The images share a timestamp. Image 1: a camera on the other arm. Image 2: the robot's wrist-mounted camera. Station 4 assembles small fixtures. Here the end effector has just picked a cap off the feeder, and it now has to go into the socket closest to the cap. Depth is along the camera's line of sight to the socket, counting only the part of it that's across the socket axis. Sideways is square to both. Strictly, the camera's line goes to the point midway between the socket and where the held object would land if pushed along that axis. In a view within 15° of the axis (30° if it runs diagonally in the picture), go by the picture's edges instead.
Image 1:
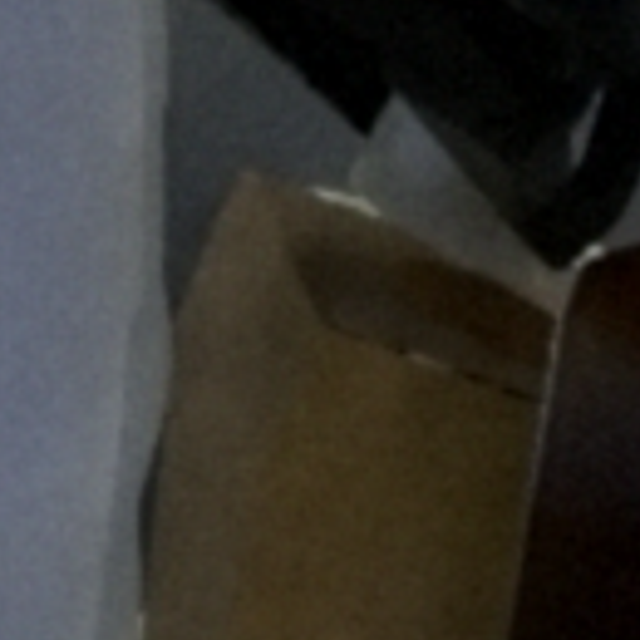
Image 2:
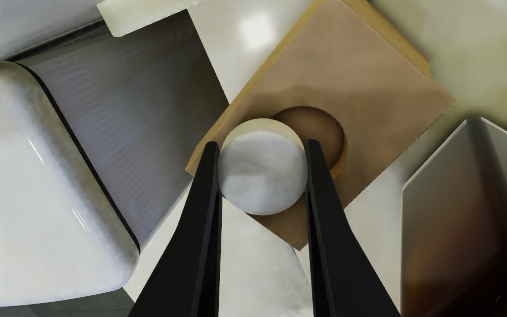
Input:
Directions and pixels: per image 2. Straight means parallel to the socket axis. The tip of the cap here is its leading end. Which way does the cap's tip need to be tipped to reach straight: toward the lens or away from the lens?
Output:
Toward the lens, by 5°.
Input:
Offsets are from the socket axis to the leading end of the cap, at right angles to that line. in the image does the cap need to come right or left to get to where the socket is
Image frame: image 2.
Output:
right
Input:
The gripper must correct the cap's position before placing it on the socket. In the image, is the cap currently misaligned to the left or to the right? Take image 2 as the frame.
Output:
To the left
